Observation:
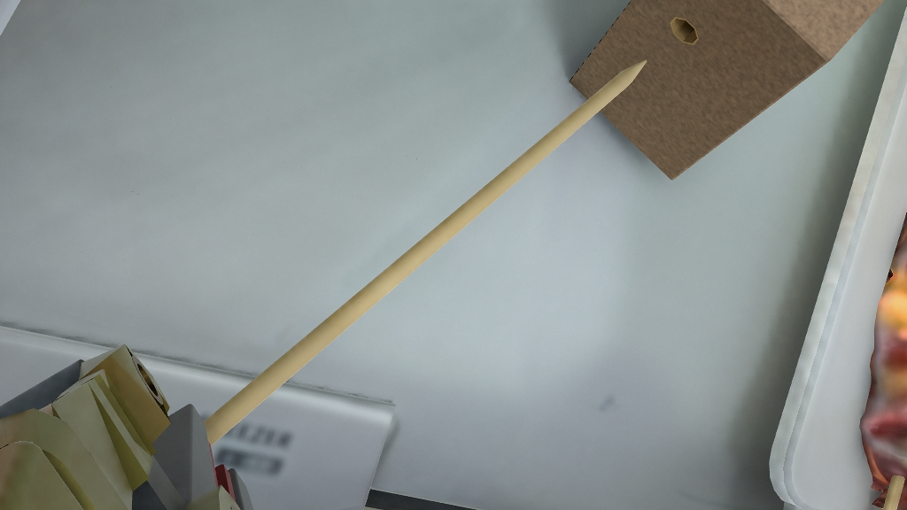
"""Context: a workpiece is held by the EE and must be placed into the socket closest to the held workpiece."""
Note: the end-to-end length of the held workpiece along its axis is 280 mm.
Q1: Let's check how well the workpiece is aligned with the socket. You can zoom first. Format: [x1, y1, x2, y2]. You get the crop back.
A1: [550, 0, 720, 170]
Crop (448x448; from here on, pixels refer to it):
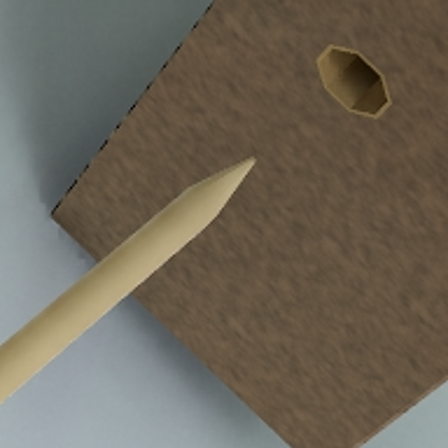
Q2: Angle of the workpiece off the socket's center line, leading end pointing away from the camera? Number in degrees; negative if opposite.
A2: +21.8
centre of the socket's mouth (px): [353, 81]
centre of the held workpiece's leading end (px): [253, 159]
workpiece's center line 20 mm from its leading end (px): [160, 238]
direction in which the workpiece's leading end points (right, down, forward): [0.58, -0.51, 0.63]
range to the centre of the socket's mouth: 30.9 cm
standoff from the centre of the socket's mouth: 15 mm
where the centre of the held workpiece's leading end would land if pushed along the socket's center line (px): [339, 71]
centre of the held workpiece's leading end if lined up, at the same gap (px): [267, 170]
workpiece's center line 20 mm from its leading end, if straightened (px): [134, 280]
